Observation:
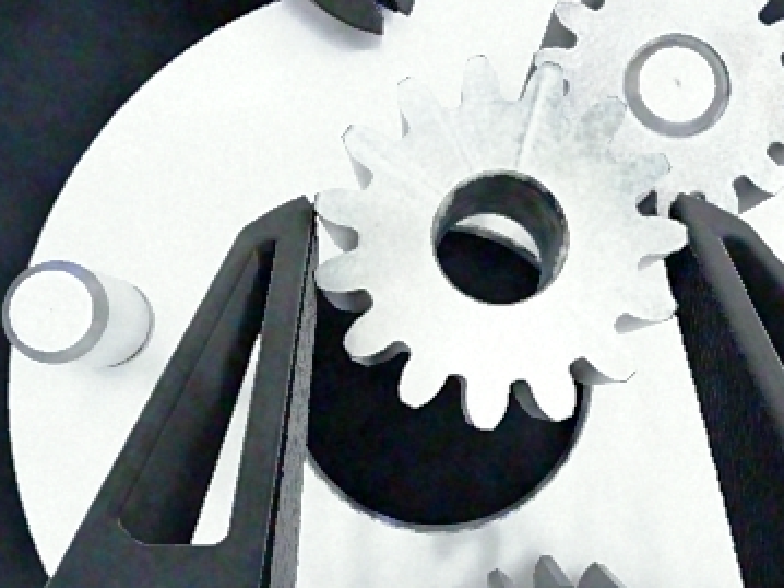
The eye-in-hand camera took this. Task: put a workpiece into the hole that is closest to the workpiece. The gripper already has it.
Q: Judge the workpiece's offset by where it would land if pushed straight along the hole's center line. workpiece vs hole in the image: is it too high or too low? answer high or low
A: high
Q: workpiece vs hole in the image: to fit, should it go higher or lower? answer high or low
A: low
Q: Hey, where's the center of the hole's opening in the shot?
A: x=438, y=374
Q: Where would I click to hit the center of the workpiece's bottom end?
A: x=487, y=268
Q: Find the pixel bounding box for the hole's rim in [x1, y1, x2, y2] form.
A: [284, 222, 591, 530]
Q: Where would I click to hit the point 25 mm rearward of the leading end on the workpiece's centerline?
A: x=499, y=239
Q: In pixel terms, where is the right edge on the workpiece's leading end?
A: x=639, y=268
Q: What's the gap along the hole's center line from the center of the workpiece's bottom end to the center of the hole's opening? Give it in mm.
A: Can't tell exactly from nearly end-on: probably 17 to 34 mm. A side view would help.
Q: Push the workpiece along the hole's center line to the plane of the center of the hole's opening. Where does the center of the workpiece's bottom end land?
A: x=477, y=287
